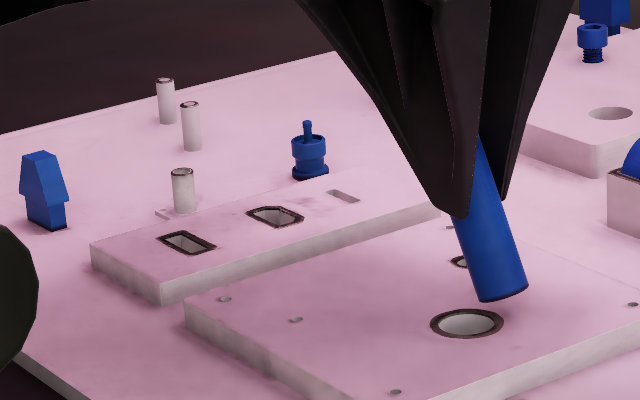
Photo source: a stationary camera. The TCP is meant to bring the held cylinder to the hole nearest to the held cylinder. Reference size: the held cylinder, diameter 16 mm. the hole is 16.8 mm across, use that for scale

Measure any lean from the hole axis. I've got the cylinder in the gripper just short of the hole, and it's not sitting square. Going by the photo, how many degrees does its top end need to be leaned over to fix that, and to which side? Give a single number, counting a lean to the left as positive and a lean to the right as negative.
-16°
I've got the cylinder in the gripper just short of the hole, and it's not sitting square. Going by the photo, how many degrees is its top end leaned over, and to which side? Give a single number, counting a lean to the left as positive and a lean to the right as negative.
16°
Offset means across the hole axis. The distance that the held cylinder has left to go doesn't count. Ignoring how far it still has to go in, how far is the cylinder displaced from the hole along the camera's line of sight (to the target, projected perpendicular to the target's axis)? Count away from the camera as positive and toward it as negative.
+5.2 mm
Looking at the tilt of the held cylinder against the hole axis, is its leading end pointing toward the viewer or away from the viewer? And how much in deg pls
13° toward
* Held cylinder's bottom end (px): (504, 294)
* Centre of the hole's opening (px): (466, 323)
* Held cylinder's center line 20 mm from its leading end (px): (483, 232)
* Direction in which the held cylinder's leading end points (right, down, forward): [0.32, 0.94, 0.09]
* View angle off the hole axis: 66°
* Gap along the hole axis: 6.7 mm
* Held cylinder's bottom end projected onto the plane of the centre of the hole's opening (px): (505, 314)
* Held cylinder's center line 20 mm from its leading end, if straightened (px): (502, 232)
